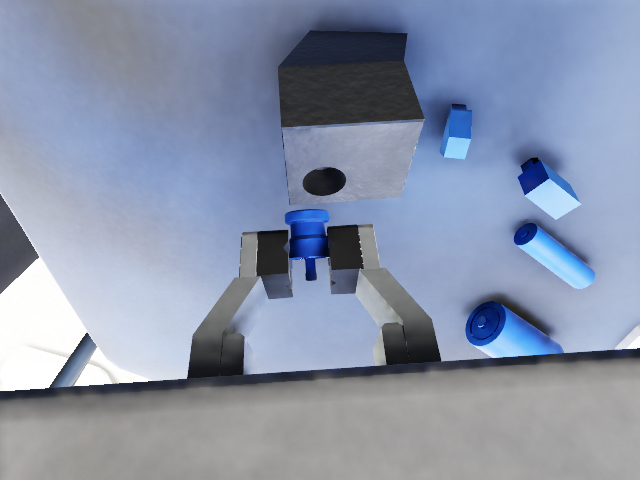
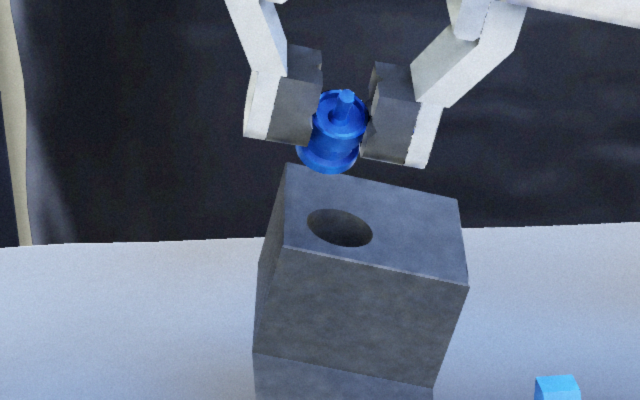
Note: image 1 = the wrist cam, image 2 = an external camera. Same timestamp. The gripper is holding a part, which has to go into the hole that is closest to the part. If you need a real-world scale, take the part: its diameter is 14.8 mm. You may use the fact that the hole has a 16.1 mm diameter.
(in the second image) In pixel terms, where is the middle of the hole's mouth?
(339, 227)
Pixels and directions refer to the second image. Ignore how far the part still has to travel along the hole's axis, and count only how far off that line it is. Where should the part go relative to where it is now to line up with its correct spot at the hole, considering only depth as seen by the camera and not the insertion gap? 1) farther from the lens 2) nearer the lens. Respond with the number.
2
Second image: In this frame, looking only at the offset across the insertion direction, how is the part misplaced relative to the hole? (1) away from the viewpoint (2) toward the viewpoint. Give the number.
1
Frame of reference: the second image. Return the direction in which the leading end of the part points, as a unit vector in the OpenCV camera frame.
[-0.20, 0.51, 0.84]
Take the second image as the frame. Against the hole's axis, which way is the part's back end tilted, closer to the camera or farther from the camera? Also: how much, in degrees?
27° closer
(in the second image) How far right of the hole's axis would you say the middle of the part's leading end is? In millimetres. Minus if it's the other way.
-8.3
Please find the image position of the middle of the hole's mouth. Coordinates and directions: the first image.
(324, 182)
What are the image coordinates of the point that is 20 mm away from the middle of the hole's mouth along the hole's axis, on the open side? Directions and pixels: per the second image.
(361, 156)
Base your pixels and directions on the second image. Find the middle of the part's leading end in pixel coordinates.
(326, 149)
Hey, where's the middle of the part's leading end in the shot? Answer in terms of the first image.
(306, 212)
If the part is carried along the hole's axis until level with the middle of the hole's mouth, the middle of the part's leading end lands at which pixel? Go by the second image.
(308, 209)
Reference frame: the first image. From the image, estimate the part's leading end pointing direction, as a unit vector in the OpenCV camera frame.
[-0.07, -0.99, 0.08]
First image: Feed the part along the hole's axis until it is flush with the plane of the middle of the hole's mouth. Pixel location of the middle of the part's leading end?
(303, 173)
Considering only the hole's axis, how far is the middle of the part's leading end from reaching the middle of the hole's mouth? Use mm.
16.9 mm
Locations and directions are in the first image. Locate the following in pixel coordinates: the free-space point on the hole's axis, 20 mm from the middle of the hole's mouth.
(330, 227)
